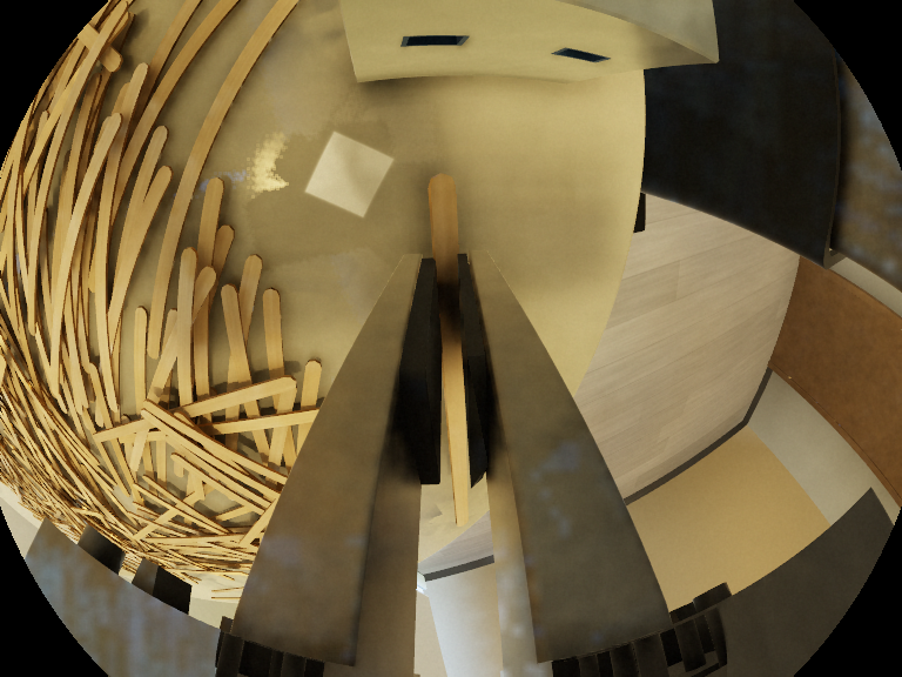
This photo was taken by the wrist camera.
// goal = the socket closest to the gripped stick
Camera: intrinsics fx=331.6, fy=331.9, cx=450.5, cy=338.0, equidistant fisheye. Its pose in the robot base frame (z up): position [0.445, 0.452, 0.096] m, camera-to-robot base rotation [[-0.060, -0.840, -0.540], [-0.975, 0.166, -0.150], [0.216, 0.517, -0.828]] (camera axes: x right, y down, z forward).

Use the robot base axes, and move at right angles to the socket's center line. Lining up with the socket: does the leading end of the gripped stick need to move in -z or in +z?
+z
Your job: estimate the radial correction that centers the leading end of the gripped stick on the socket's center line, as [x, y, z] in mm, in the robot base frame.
[0.0, 0.3, 3.9]
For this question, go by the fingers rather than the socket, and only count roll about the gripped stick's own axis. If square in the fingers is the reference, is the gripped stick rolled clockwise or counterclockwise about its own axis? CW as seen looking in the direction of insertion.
clockwise
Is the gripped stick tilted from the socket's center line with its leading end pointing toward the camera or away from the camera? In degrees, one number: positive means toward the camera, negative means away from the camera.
-1
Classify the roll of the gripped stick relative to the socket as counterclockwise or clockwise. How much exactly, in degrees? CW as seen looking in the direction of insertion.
clockwise, 15°
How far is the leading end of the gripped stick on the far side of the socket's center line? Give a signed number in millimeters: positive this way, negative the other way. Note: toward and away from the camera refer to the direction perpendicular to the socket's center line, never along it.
4
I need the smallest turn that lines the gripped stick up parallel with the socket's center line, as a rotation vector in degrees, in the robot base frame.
[0, 0, 1]
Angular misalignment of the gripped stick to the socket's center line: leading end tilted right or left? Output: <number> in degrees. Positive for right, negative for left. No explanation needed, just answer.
1
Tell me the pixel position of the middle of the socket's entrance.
(434, 40)
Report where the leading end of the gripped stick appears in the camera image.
(441, 173)
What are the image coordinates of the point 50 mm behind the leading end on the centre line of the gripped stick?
(453, 375)
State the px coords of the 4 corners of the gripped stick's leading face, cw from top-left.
(429, 174), (449, 172), (452, 172), (432, 174)
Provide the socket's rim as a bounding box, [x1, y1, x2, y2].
[406, 36, 463, 45]
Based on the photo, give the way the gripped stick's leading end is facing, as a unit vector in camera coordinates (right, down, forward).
[-0.05, -0.85, -0.53]
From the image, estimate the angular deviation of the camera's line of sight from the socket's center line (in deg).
71°
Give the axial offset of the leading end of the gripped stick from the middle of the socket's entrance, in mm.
27 mm
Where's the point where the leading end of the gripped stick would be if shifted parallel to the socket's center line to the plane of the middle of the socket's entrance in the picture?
(432, 46)
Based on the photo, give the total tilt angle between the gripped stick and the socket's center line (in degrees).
1°
